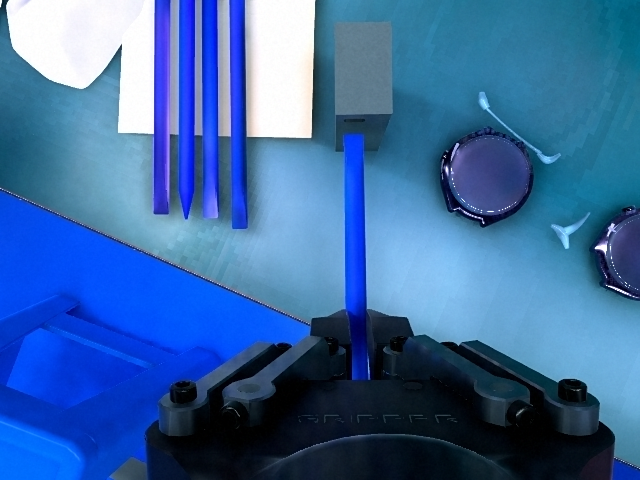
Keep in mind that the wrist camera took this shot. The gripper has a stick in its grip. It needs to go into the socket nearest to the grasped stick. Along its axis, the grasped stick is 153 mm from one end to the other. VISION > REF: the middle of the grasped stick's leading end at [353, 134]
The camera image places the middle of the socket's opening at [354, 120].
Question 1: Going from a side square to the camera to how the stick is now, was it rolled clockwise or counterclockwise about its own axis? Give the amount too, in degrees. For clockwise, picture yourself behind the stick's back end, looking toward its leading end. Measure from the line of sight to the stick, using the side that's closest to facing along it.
0 degrees
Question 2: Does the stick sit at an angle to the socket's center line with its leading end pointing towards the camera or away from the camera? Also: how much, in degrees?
Away, 13 degrees
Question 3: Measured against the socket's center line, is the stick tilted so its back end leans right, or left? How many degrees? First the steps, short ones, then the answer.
Leading end at [353, 134]
50 mm back along its center line: [355, 248]
If it were straight, that would be at [354, 252]
The difference has a component of 0.4 px right
At about 2.44 px/mm, that's 0.4 / 2.44 = 0.2 mm
Its back end leans asin(0.2 / 50) = 0° that way
So: 0 degrees
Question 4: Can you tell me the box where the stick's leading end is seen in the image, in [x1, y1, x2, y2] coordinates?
[343, 133, 363, 135]
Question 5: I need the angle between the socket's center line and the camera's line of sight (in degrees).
76 degrees
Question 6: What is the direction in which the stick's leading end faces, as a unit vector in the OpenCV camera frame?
[0.00, -0.96, 0.27]
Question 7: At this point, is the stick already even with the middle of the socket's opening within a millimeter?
No
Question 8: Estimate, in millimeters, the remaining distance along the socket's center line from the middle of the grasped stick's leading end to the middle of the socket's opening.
5.5 mm
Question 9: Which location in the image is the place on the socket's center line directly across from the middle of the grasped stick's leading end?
[354, 133]
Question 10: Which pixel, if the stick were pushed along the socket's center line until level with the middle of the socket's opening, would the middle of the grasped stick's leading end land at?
[353, 121]
